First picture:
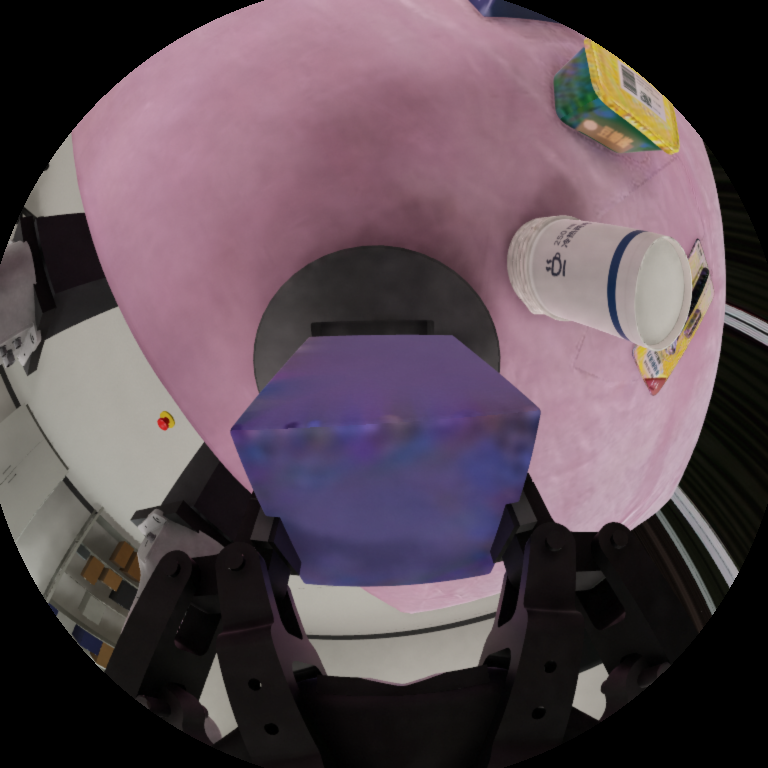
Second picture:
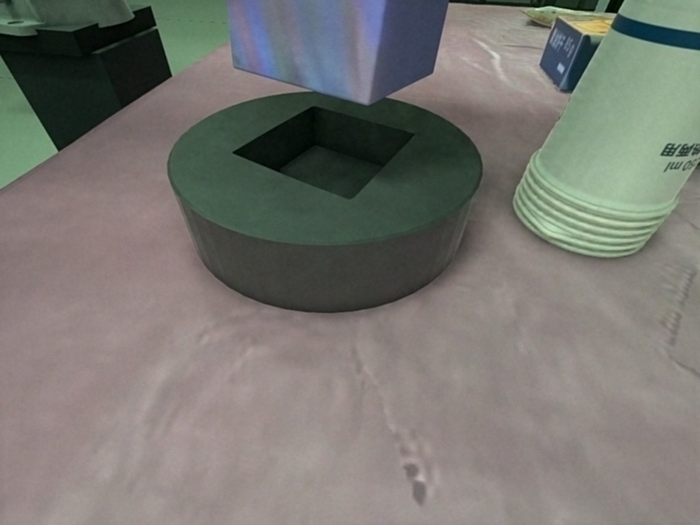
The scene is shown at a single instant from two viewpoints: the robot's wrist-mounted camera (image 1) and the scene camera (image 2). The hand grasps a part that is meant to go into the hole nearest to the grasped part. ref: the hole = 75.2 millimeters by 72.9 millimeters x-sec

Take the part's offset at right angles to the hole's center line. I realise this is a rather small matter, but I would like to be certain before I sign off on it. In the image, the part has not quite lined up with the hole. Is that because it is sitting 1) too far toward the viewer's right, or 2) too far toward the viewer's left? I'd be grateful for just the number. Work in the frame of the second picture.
1
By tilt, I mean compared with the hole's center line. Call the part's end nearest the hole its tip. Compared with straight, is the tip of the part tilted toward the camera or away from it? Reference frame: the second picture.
The tip is tilted 4.3° toward the camera.
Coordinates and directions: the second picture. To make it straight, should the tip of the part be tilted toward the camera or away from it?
The tip should be tilted 4.3° away from the camera.
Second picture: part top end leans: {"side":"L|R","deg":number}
{"side":"R","deg":3.4}
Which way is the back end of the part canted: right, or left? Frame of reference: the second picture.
It's canted right.
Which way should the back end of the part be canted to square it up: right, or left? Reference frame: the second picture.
It should be canted left.
